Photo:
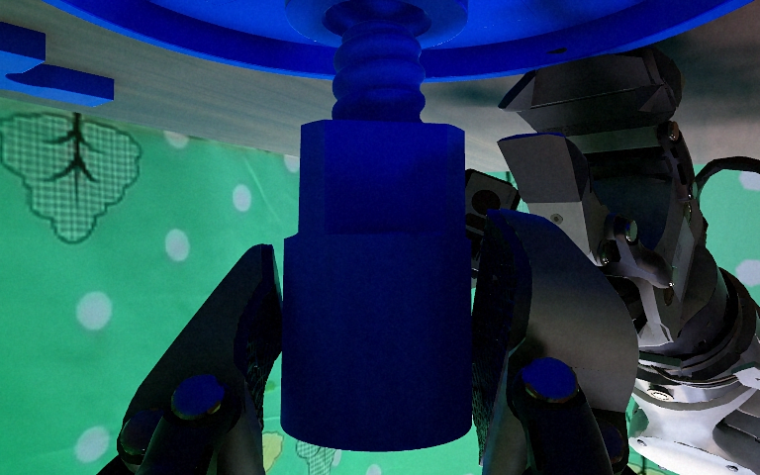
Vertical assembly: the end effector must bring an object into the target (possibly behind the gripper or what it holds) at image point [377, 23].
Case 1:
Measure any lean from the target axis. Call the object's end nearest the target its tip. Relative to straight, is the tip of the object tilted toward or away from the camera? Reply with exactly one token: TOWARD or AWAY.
AWAY
